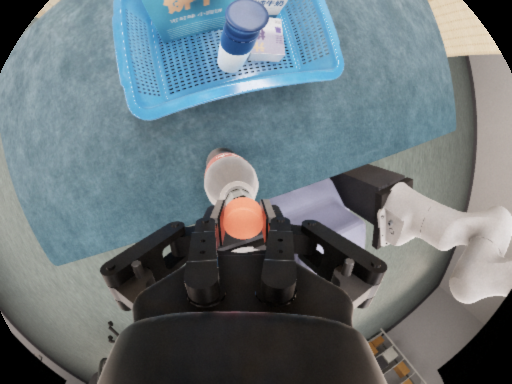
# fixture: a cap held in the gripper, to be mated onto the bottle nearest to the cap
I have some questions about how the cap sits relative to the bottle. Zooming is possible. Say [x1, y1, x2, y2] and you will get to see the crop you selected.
[200, 160, 300, 260]
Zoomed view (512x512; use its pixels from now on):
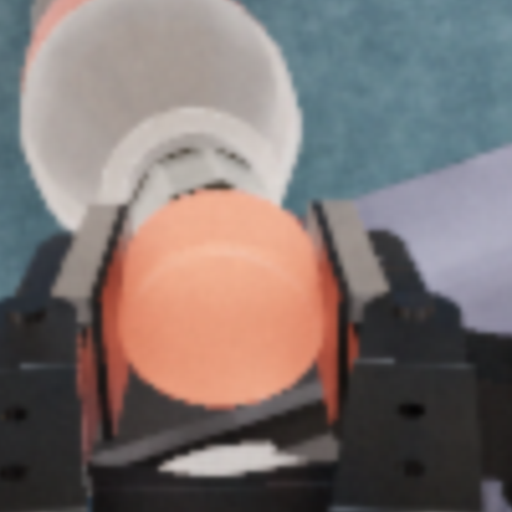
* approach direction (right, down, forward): [-0.23, -0.31, 0.92]
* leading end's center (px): (220, 266)
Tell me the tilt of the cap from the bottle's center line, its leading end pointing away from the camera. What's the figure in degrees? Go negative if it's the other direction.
-8
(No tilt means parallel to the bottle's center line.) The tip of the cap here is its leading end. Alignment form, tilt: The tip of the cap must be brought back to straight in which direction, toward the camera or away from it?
The tip must be brought back 8° away from the camera.
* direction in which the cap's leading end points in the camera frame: [-0.07, -0.50, 0.86]
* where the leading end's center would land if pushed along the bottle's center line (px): (215, 253)
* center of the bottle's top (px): (212, 243)
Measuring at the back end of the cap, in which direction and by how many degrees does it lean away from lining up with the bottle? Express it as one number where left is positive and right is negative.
+12°
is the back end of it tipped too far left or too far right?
left
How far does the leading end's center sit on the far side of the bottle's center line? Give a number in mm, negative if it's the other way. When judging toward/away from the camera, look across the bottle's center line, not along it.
2
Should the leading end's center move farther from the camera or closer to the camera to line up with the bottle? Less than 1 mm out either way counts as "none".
closer
